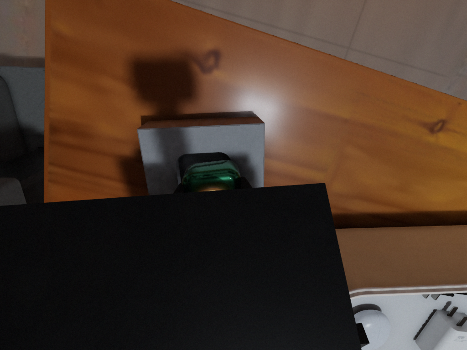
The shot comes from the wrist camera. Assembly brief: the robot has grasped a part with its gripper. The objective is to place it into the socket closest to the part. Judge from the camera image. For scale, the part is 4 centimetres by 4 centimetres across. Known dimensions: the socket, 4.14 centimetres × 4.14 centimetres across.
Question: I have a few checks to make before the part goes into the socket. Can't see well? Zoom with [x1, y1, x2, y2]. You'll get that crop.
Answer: [150, 130, 270, 250]
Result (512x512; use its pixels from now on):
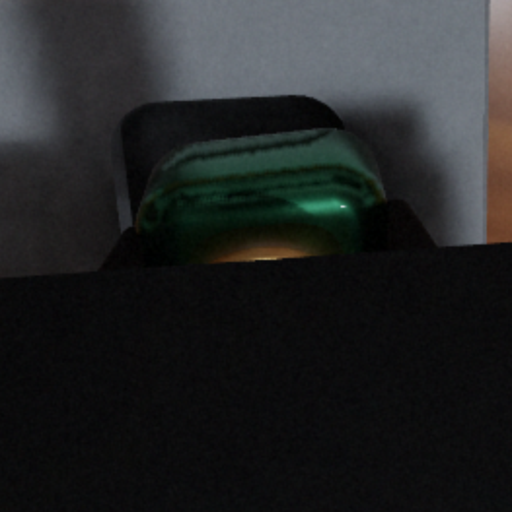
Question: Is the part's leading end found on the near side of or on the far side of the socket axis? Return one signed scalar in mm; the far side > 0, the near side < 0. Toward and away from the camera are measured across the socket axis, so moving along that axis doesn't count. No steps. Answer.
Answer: 3.8
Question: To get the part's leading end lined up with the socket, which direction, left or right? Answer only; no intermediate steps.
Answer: left
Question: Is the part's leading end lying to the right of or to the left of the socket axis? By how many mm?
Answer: right, 7.0 mm
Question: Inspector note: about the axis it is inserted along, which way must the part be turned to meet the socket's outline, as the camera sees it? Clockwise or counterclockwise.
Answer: clockwise
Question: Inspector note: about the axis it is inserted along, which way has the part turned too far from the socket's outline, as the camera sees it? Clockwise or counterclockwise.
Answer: counterclockwise
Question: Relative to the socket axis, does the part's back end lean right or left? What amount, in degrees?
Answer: 0 degrees
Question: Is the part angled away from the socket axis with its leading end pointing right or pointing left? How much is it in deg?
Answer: 0 degrees
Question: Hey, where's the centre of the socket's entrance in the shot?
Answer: (234, 208)
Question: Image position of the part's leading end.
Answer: (272, 235)
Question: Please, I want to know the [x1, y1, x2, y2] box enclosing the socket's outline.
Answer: [104, 92, 354, 317]
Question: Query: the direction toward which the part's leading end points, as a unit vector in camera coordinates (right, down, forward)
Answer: [-0.07, -0.37, 0.93]
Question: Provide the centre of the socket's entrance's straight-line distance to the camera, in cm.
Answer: 18.8 cm
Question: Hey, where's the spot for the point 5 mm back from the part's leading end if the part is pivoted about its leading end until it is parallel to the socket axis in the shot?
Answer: (271, 247)
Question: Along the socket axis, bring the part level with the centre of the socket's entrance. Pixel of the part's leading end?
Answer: (272, 230)
